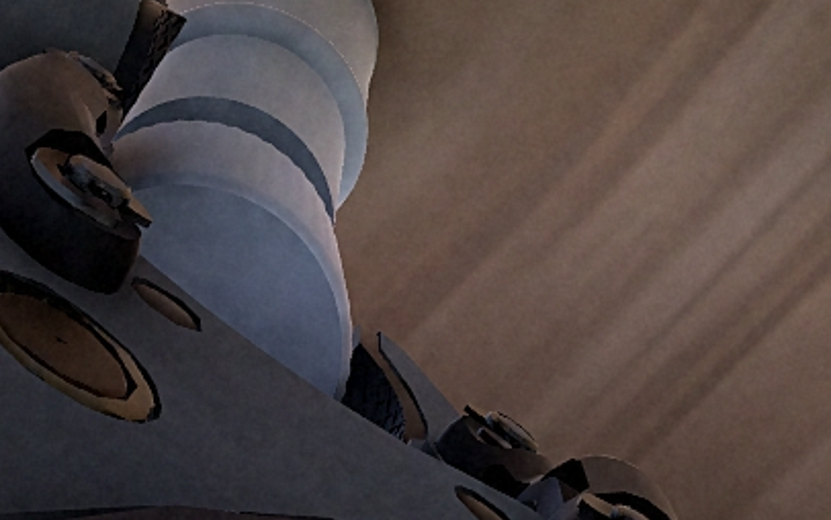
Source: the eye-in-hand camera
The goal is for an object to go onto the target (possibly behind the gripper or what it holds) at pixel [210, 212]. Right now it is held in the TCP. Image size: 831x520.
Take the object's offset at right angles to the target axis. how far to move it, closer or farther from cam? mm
closer, 2.2 mm
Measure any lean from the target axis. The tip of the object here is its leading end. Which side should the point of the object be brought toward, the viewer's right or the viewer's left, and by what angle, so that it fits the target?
The viewer's right, 4°
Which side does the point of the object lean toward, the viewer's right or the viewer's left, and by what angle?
The viewer's left, 4°
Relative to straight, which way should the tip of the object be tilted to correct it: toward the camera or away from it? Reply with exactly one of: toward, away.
toward
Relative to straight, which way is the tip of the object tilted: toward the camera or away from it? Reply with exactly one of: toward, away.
away
